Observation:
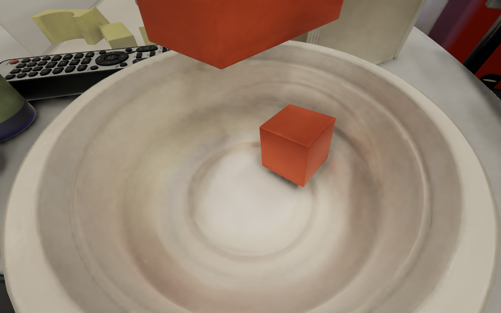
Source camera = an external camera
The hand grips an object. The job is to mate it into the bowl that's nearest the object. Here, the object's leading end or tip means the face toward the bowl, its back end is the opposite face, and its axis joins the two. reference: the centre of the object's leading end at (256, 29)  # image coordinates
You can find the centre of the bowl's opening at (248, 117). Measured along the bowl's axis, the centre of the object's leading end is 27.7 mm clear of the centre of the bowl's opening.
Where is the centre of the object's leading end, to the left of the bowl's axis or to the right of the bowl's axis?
Right
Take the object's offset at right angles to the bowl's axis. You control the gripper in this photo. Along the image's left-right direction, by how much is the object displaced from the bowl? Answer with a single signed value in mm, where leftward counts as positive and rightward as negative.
-3.3 mm
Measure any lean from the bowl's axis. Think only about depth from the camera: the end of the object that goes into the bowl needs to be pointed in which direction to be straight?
Away from the camera
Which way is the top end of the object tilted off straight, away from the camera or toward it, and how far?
Away from the camera, 4.5 degrees
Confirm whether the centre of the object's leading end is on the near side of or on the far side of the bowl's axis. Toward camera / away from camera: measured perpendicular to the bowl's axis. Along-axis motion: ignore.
Far side
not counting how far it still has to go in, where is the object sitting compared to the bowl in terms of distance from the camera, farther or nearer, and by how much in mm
farther, 9.8 mm
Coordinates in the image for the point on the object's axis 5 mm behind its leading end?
(257, 10)
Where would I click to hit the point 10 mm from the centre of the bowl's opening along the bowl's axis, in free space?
(247, 94)
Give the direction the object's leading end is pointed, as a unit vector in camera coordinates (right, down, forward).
[0.00, 0.70, 0.71]
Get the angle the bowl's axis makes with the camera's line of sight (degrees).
51.1°
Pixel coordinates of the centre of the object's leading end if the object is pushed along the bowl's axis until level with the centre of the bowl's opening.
(256, 102)
